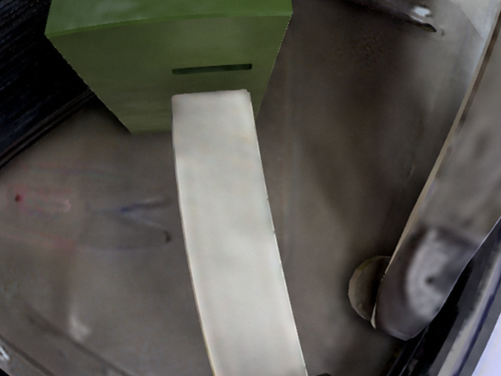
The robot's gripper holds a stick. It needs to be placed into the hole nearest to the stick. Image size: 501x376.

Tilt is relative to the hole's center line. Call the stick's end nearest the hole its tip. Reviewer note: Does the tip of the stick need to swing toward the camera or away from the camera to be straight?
The tip needs to swing 8° toward the camera.

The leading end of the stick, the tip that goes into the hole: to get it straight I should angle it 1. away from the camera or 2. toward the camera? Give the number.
2

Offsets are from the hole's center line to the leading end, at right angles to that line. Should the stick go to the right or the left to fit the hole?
It should go to the right.

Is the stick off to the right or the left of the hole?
It's off to the left.

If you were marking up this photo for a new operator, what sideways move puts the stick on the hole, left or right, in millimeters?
Right, 0.8 mm

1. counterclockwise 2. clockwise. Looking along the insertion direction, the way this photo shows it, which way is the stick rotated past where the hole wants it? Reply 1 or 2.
2

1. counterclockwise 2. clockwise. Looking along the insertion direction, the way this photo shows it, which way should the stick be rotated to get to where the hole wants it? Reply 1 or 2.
1

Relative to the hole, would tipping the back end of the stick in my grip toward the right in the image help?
No
